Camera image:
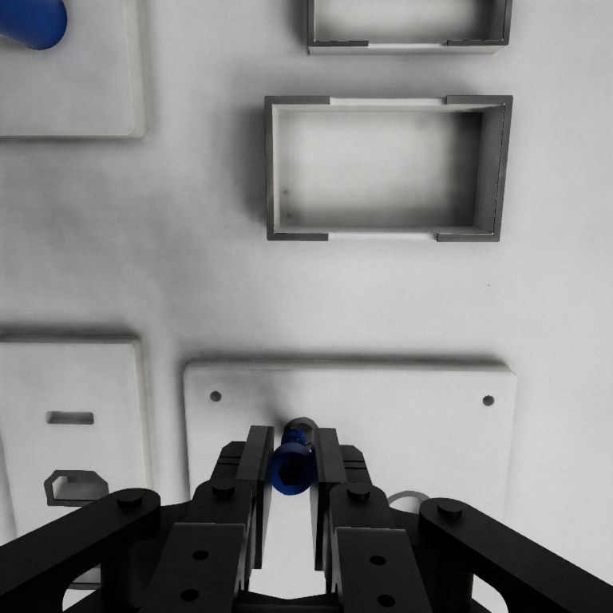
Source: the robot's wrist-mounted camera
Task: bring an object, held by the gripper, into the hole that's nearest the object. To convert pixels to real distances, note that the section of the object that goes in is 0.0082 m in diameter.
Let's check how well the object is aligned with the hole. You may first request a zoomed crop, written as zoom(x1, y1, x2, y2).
zoom(230, 380, 360, 510)
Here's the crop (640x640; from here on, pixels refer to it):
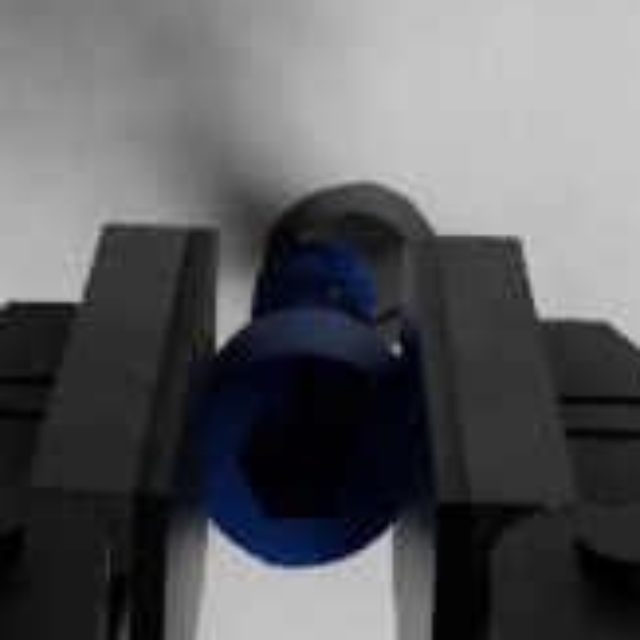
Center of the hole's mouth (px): (353,269)
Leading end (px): (314,295)
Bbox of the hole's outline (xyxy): [291, 212, 417, 326]
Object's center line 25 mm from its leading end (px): (303,442)
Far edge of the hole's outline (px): (348,327)
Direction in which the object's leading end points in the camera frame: [0.00, -0.09, 1.00]
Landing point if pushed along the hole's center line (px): (317,271)
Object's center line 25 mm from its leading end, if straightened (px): (291,509)
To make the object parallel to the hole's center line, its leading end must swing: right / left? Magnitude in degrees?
Right, 1°
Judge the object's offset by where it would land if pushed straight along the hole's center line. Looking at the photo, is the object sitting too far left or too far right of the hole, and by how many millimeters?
Too far left, 2.5 mm
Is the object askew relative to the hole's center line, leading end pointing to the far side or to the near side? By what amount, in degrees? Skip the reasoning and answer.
Far side, 10°
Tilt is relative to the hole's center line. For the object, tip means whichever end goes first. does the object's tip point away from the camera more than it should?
yes
